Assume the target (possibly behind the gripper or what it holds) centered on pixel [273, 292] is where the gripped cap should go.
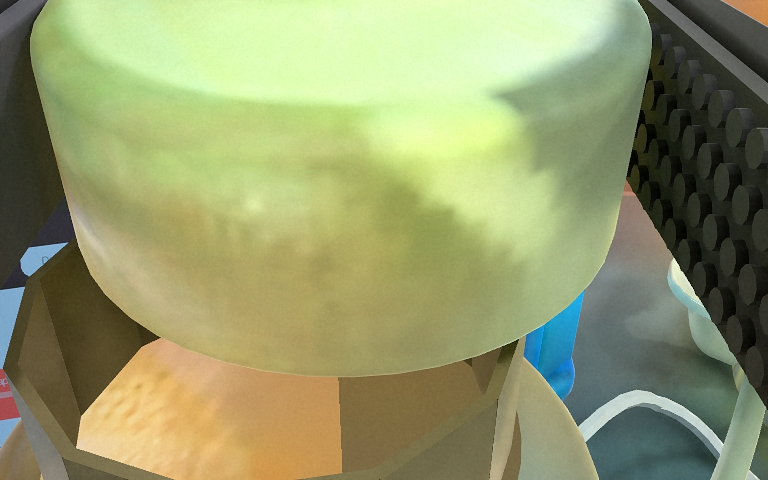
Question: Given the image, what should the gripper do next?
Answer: Shift the gripped cap 9.7 mm to the left and 12.8 mm toward the viewer. Then push it straight on.
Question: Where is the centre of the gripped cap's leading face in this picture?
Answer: (349, 195)
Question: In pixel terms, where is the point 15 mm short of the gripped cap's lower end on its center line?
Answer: (346, 85)
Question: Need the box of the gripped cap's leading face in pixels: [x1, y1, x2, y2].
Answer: [79, 83, 613, 382]
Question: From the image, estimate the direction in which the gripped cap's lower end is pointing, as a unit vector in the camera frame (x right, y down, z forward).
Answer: [-0.01, 0.81, 0.59]
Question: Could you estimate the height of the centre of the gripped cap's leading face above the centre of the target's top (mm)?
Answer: 4.4
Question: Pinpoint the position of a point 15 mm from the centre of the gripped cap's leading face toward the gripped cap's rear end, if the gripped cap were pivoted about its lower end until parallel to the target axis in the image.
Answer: (345, 85)
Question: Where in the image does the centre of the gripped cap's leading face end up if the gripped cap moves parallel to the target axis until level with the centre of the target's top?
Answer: (349, 224)
